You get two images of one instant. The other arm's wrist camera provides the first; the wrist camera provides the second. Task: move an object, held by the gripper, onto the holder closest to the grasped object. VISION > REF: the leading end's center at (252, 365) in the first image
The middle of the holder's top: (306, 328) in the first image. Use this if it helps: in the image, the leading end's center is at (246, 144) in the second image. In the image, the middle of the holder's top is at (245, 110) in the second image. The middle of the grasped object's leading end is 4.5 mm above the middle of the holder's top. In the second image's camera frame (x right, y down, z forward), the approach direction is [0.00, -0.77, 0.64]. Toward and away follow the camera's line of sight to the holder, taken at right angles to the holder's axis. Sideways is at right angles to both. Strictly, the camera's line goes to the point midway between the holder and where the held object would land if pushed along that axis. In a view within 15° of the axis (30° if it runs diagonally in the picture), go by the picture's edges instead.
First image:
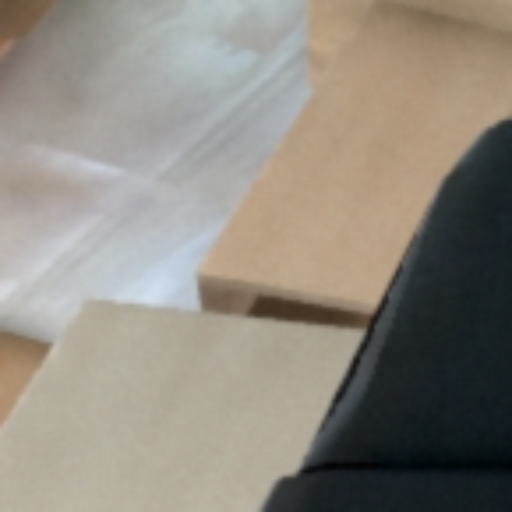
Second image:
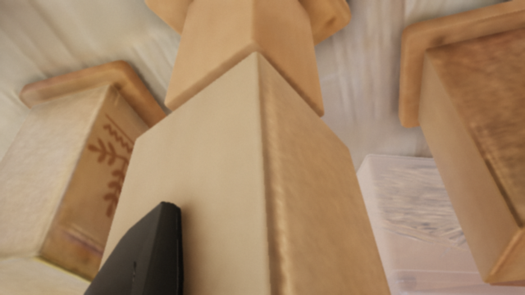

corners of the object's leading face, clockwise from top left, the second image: (133, 139), (256, 48), (350, 149), (239, 205)
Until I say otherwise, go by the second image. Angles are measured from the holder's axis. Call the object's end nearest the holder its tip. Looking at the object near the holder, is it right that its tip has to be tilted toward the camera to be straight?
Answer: Yes
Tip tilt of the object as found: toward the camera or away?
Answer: As found, the tip is tilted 3° away from the camera.
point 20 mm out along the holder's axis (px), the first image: (228, 467)
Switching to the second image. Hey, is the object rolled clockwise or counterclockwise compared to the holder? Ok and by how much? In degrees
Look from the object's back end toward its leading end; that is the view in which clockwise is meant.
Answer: clockwise, 1°
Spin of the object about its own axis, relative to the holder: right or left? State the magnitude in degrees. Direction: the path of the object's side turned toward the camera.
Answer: right, 1°
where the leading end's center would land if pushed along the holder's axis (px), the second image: (246, 132)
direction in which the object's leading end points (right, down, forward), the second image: [-0.05, -0.73, 0.68]
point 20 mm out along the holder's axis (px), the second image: (243, 171)
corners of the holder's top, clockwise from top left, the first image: (190, 271), (415, 312), (404, 377), (202, 343)
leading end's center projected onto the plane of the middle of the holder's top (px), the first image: (268, 336)
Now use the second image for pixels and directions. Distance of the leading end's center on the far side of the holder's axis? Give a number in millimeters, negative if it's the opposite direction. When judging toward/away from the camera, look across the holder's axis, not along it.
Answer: 8.7
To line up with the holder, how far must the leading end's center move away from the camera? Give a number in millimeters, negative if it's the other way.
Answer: -8.7
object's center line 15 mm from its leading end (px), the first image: (198, 470)
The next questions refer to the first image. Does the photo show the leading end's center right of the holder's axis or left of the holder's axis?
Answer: left
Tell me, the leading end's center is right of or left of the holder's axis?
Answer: left
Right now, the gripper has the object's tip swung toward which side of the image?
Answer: Left
